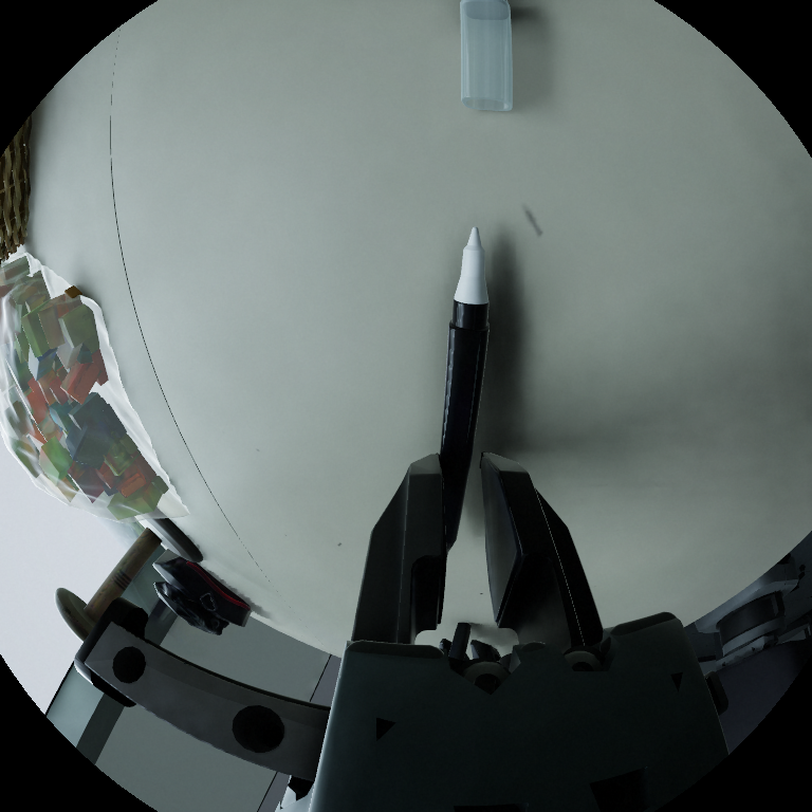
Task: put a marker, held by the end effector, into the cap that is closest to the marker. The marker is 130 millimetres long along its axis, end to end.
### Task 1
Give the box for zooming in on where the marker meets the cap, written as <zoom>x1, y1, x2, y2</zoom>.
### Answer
<zoom>270, 0, 640, 370</zoom>
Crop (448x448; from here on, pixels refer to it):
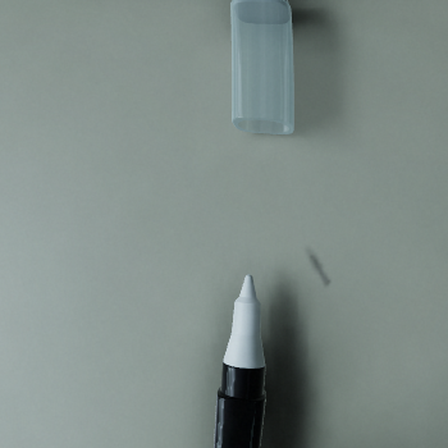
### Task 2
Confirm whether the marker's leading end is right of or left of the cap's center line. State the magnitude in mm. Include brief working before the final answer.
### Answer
Leading end at [249, 273], cap at [263, 126]
Gap along the axis ≈ 28.7 mm
Pushed straight in, it lands at [254, 125]
Its miss has a component of 9.0 px left
Scale that way ≈ 5.85 px/mm
Offset = 9.0 / 5.85 = 1.5 mm
So: Left, 1.5 mm
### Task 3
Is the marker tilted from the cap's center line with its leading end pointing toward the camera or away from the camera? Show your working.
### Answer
If it were straight, the marker would be seen about 95° from end-on
It's seen about 91° from end-on
Its back end leans 95 - 91 = 4° toward the camera, so its leading end points away from the camera
So: Away
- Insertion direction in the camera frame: [0.00, -0.80, -0.61]
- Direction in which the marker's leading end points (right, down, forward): [0.00, -0.84, -0.55]
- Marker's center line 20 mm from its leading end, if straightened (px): [241, 373]
